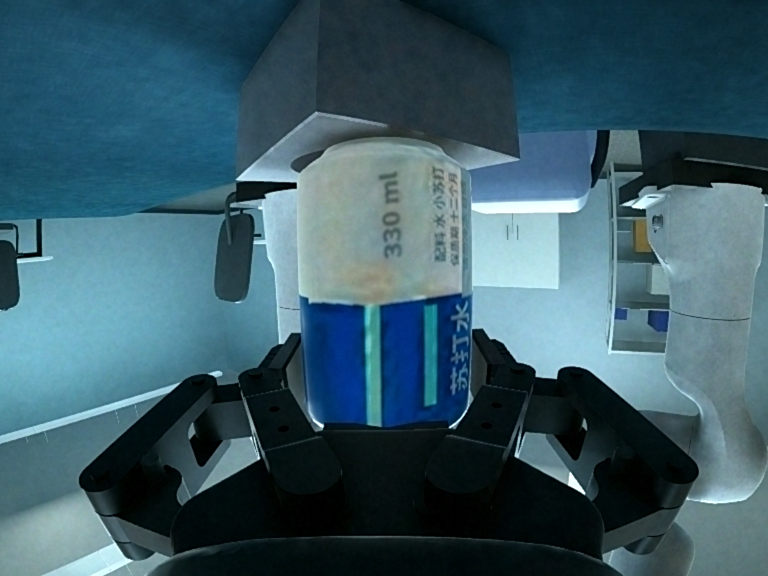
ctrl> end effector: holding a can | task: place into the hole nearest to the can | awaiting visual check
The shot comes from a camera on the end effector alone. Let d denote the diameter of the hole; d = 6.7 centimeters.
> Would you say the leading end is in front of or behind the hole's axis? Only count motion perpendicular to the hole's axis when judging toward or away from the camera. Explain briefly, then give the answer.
Leading end at (383, 154), hole at (365, 165)
Gap along the axis ≈ 0.8 mm
Pushed straight in, it lands at (383, 152)
Its miss has a component of 12.8 px toward the viewer
Scale that way ≈ 0.56 px/mm
Offset = 12.8 / 0.56 = 22.9 mm
Final answer: in front
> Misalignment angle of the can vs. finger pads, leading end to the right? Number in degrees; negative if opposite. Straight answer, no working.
0
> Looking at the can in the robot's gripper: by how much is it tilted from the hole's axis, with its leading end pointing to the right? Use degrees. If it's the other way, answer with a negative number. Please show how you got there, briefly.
Leading end at (383, 154)
50 mm back along its center line: (385, 283)
If it were straight, that would be at (386, 283)
The difference has a component of 0.3 px to the left
At about 2.61 px/mm, that's 0.3 / 2.61 = 0.1 mm
Its rear end leans asin(0.1 / 50) = 0° that way
Final answer: 0
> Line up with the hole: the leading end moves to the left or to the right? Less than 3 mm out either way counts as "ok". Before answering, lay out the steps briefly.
Leading end at (383, 154), hole at (365, 165)
Gap along the axis ≈ 0.8 mm
Pushed straight in, it lands at (383, 152)
Its miss has a component of 17.7 px to the right
Scale that way ≈ 2.4 px/mm
Offset = 17.7 / 2.4 = 7.4 mm
Final answer: left
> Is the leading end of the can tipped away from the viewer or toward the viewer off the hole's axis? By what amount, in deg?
0°
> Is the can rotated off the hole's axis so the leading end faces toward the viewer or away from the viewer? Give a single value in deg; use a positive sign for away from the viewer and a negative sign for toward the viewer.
0
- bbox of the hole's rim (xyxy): [290, 145, 441, 179]
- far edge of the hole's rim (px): (367, 179)
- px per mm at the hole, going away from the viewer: 0.5
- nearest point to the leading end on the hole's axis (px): (365, 167)
